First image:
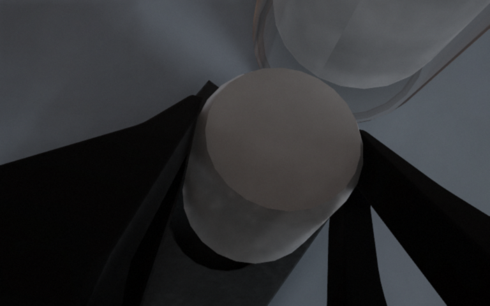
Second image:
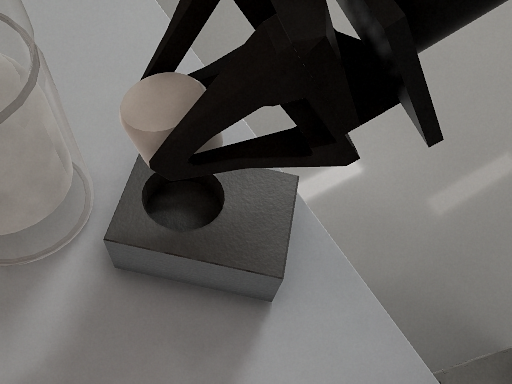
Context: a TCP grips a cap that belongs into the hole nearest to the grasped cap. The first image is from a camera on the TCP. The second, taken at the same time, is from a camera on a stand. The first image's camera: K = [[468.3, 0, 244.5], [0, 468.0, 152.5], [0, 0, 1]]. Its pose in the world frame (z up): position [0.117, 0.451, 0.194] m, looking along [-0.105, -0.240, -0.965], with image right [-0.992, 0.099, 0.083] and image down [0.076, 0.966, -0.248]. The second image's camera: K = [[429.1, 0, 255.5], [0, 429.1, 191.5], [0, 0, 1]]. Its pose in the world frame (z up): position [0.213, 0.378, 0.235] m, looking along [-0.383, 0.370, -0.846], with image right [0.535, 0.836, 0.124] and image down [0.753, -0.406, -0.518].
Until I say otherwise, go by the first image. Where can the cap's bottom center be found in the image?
(254, 191)
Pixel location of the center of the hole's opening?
(230, 204)
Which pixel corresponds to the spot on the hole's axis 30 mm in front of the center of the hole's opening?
(235, 189)
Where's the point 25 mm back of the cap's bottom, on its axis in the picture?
(279, 144)
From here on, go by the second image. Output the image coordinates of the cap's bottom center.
(182, 144)
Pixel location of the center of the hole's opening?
(183, 195)
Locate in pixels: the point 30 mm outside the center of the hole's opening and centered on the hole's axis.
(182, 163)
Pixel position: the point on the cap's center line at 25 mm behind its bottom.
(165, 107)
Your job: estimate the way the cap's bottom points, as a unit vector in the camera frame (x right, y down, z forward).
[0.13, 0.52, 0.85]
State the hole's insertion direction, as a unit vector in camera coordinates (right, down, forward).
[-0.12, 0.52, 0.85]
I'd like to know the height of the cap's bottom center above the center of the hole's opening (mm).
38.5 mm
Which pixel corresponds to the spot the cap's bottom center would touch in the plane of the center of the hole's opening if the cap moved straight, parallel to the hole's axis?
(183, 188)
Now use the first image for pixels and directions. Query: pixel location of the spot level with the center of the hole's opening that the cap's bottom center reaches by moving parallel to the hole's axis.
(242, 210)
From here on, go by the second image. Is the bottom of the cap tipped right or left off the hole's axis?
Right
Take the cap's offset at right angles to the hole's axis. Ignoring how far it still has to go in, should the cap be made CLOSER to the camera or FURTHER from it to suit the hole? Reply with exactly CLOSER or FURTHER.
CLOSER
